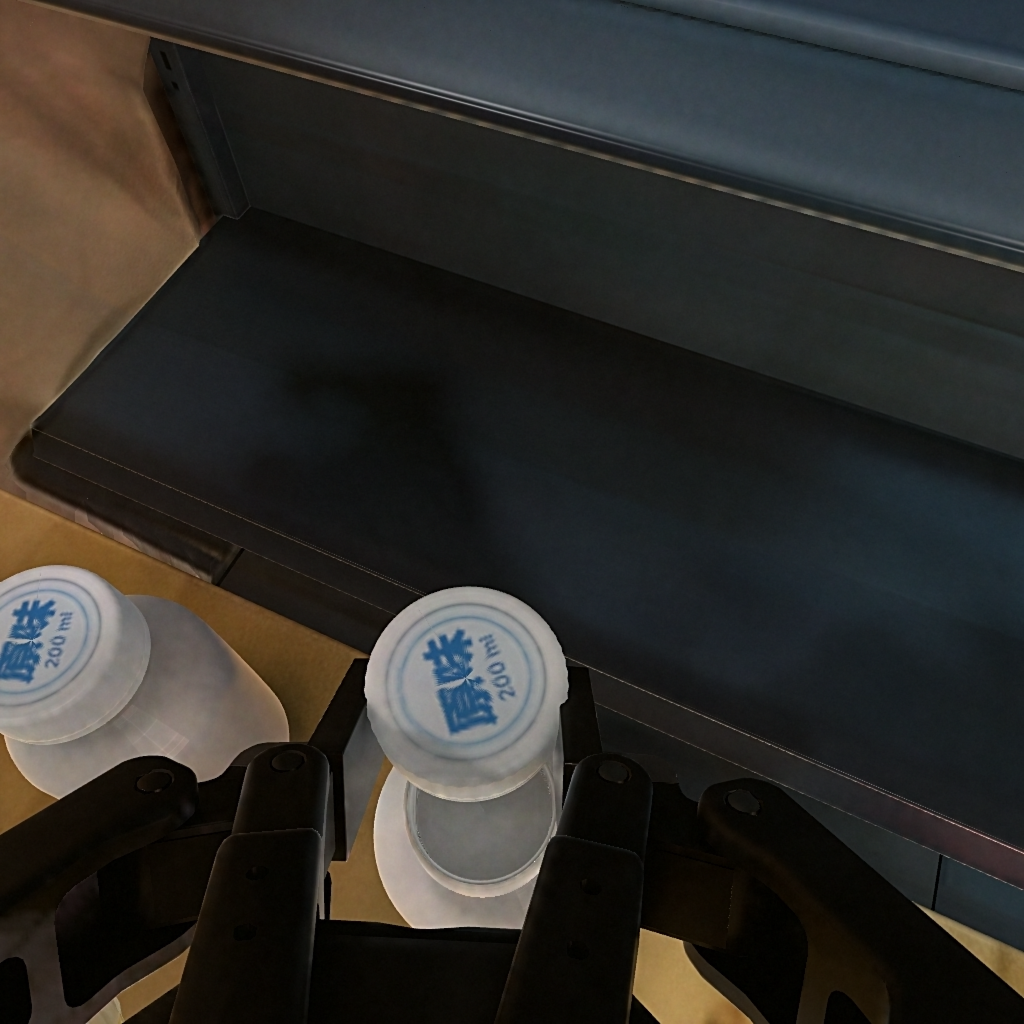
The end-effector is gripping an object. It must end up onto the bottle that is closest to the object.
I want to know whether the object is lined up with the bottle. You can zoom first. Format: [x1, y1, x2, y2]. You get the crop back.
[260, 434, 850, 1024]
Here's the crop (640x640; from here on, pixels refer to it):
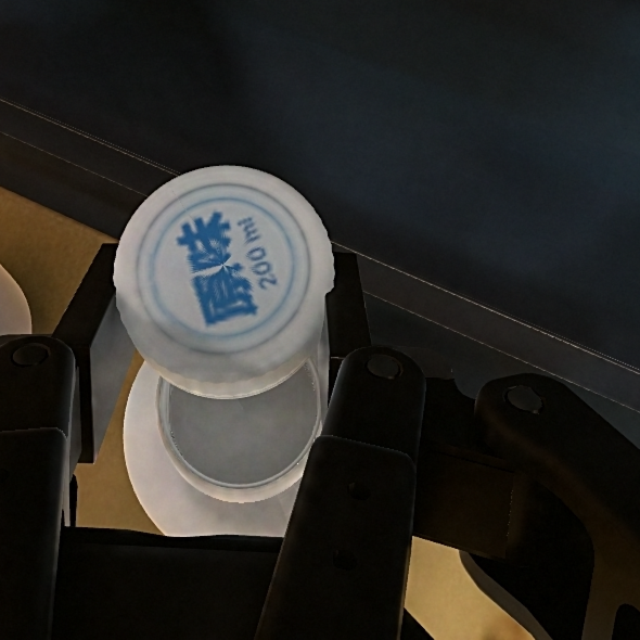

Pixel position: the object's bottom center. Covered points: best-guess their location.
[228, 290]

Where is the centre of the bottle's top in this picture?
[241, 398]

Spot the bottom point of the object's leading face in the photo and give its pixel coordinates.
[225, 399]

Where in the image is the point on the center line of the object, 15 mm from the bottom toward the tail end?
[223, 267]

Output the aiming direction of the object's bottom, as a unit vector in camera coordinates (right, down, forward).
[0.01, 0.49, 0.87]

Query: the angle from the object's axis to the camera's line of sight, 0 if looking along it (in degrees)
15 degrees

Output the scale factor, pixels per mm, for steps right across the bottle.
5.2

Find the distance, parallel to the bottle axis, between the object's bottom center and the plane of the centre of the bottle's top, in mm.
Can't tell exactly when looking along the axis: about 1 to 19 mm. A look from the side would help.

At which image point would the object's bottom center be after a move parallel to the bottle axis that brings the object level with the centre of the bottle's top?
[230, 303]

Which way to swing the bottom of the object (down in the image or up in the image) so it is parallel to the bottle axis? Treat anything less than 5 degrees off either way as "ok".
ok

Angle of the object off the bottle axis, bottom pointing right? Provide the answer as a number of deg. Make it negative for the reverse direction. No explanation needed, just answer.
0

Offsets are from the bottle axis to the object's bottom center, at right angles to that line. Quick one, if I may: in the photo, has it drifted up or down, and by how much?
Up, 18.2 mm

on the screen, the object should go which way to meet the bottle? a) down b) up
a

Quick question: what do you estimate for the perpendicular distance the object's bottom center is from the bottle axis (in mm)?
18.3 mm

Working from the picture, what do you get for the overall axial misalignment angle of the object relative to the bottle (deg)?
0 degrees
